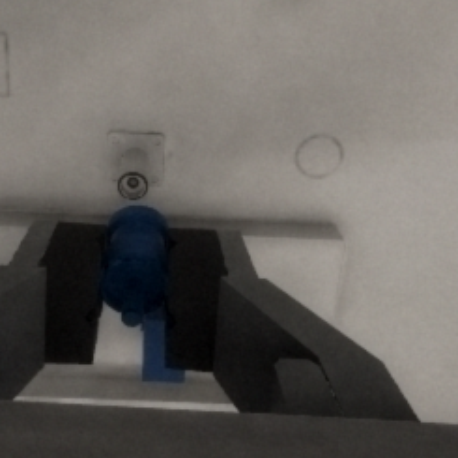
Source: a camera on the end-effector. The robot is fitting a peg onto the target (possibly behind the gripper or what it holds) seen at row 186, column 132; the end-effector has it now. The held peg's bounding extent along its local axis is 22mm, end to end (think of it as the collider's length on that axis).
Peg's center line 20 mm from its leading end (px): (132, 308)
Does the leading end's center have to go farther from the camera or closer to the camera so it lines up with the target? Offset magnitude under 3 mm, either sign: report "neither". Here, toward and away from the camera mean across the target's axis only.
neither
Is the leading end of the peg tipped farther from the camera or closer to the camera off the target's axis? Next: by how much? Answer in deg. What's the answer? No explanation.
0°
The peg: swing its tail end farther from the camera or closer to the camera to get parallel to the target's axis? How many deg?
0°
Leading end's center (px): (137, 233)
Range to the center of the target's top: 11.9 cm
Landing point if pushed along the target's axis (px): (141, 180)
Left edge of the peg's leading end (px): (104, 231)
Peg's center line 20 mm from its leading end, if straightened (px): (133, 308)
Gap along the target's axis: 23 mm
